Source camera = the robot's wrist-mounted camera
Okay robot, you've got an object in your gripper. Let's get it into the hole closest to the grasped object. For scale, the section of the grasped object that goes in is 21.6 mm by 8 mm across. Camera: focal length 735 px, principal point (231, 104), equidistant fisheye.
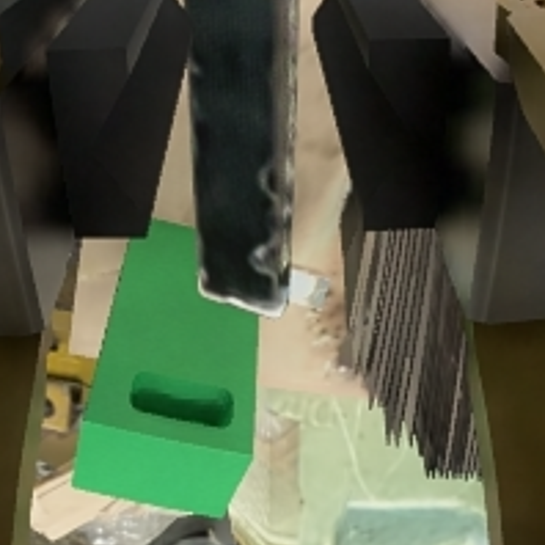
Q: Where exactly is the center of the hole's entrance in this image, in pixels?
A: (182, 399)
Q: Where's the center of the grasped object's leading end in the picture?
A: (244, 302)
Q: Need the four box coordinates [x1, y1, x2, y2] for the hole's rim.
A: [129, 372, 233, 428]
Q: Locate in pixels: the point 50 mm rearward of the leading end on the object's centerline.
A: (240, 114)
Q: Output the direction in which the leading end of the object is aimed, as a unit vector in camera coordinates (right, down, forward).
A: [0.02, 0.88, 0.47]
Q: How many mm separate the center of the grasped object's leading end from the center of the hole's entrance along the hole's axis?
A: 36.4 mm
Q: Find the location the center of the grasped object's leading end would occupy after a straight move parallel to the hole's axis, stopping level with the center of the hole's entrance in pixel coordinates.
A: (209, 394)
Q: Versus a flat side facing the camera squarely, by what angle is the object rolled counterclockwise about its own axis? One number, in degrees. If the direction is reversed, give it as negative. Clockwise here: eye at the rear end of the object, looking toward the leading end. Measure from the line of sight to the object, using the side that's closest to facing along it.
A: -27
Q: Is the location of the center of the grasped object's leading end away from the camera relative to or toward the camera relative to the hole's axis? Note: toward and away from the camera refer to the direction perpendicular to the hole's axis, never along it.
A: Away
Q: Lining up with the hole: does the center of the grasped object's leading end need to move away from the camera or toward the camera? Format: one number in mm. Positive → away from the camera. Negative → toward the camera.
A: -4.9
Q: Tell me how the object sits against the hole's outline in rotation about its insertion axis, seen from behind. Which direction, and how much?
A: Clockwise, 24 degrees
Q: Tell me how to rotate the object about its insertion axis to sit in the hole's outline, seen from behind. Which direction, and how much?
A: Counterclockwise, 24 degrees
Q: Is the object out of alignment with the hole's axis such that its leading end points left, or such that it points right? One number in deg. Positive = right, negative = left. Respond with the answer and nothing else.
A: 15
